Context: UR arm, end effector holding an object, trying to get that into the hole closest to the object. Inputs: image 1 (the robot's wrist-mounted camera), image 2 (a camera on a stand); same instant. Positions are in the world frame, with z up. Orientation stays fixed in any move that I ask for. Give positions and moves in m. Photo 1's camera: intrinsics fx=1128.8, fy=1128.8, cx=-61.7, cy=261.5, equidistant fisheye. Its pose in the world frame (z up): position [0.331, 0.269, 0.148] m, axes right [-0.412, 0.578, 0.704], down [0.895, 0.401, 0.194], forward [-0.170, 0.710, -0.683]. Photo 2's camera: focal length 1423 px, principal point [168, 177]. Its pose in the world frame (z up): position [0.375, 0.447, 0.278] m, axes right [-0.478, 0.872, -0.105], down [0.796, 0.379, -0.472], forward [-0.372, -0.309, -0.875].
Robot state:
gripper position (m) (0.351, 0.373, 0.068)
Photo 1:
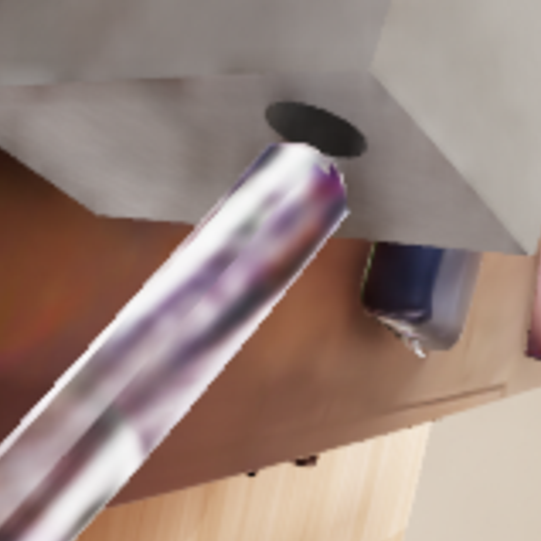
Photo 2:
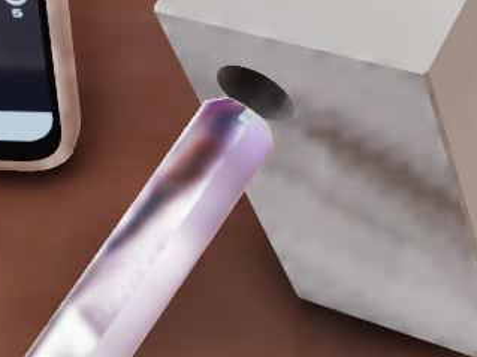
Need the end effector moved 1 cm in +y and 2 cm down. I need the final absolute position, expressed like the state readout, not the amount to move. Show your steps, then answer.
Now at (0.351, 0.373, 0.068)
Move by (0.000, 0.010, -0.020)
x: 0.351 + 0.000 = 0.351
y: 0.373 + 0.010 = 0.383
z: 0.068 - 0.020 = 0.048
Answer: (0.351, 0.383, 0.048)
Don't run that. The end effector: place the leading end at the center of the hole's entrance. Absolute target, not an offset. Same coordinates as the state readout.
(0.347, 0.372, 0.067)
